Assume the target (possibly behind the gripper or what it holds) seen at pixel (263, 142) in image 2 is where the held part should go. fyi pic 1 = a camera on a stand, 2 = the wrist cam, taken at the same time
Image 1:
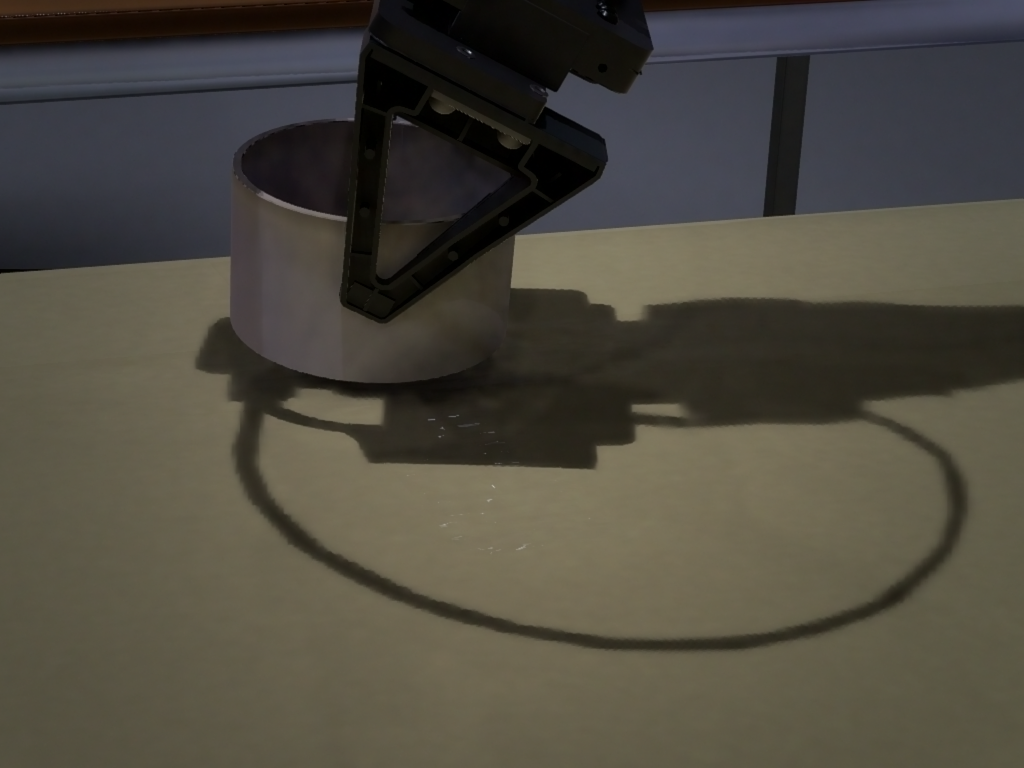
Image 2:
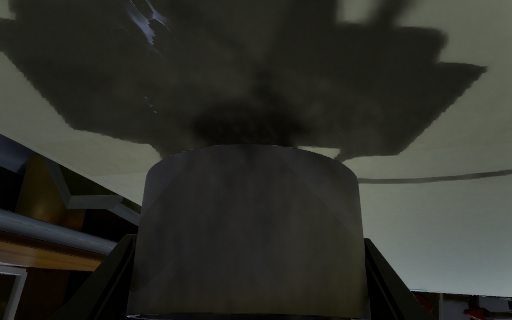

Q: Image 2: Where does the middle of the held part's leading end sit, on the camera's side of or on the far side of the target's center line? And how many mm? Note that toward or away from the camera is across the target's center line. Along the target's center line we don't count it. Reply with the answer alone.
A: Far side, 6.0 mm

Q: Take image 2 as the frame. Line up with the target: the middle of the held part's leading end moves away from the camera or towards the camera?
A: Towards

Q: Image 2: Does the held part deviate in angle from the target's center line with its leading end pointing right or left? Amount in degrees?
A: Left, 3°

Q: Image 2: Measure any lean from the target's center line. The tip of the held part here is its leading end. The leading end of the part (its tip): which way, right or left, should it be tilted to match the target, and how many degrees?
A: Right, 3°

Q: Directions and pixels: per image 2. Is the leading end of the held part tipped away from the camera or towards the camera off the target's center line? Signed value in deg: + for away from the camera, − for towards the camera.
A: 3

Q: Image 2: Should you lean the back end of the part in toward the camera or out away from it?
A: away
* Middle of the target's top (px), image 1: (389, 378)
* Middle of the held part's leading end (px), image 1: (369, 318)
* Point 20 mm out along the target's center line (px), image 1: (389, 317)
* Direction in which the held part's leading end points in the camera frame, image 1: [-0.08, 0.88, 0.46]
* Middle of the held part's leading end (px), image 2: (252, 189)
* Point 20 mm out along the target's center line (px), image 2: (259, 190)
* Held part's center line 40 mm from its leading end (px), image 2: (249, 295)
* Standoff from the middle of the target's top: 18.3 mm
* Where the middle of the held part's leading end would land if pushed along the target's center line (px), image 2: (255, 147)
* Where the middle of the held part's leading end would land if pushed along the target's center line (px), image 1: (369, 374)
